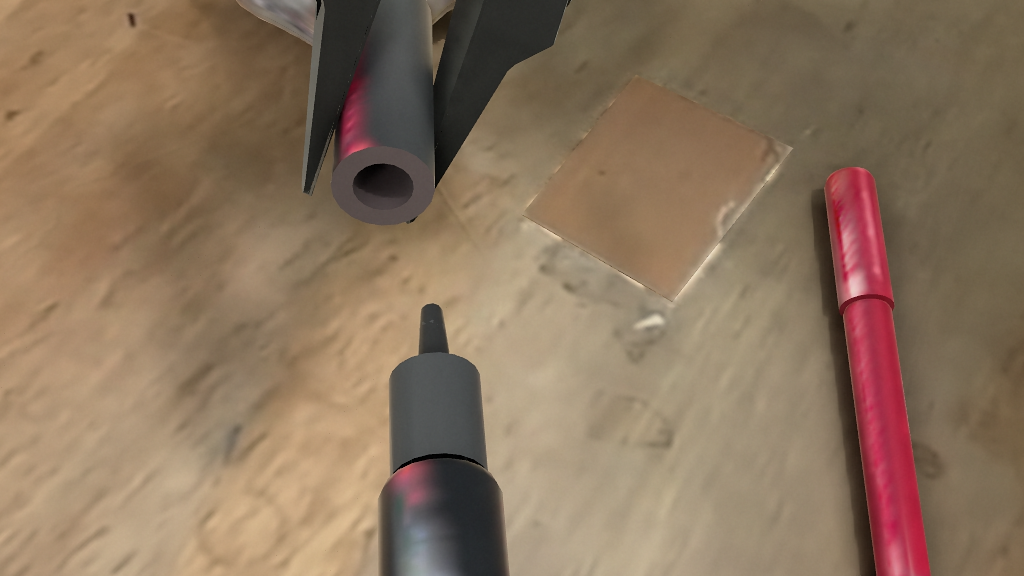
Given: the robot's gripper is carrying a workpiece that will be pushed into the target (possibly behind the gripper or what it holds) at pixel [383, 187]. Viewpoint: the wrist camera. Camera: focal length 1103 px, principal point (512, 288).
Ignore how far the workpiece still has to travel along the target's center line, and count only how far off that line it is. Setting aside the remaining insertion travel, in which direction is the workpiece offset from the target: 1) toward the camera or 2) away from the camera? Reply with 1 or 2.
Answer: 2
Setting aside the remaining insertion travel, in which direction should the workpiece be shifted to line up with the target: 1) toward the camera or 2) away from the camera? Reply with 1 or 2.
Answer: 1
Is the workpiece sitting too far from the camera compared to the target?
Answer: Yes
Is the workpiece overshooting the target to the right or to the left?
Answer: right
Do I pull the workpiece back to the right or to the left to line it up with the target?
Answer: left
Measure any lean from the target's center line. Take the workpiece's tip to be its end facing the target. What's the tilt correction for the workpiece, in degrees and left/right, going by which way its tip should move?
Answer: 1.5° right
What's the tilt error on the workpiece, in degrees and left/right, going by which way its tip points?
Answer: 1.5° left
